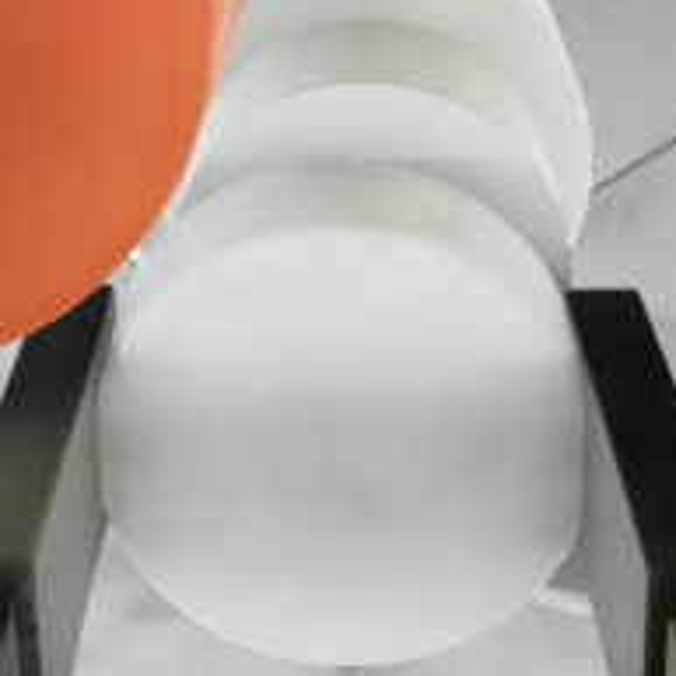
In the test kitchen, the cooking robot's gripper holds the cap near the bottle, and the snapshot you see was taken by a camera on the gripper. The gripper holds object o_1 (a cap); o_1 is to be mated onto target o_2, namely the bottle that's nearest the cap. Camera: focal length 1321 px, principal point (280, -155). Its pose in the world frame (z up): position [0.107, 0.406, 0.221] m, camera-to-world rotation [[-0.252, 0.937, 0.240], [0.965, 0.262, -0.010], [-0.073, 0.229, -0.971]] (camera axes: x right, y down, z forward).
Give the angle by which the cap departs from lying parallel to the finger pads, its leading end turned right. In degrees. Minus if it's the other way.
-0.2
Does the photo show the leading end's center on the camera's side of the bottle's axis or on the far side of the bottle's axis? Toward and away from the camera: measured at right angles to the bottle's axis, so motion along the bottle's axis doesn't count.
far side
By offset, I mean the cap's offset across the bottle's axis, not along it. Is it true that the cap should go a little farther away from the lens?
No
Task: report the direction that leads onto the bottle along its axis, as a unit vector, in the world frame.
[0.00, 0.00, -1.00]
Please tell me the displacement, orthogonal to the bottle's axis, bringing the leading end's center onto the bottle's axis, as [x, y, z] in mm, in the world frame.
[-10.5, -0.1, 0.0]
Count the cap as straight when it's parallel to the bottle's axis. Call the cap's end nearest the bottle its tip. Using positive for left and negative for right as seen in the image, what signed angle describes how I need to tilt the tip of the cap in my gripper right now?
-1.8°
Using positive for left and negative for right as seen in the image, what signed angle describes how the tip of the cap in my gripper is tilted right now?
1.8°
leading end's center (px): (341, 369)
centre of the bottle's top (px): (368, 271)
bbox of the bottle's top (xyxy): [168, 85, 571, 445]
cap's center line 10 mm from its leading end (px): (341, 434)
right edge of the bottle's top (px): (572, 281)
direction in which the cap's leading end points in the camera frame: [0.04, -0.22, 0.97]
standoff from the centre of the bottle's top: 1.9 mm
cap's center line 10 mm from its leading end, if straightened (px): (338, 434)
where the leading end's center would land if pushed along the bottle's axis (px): (342, 358)
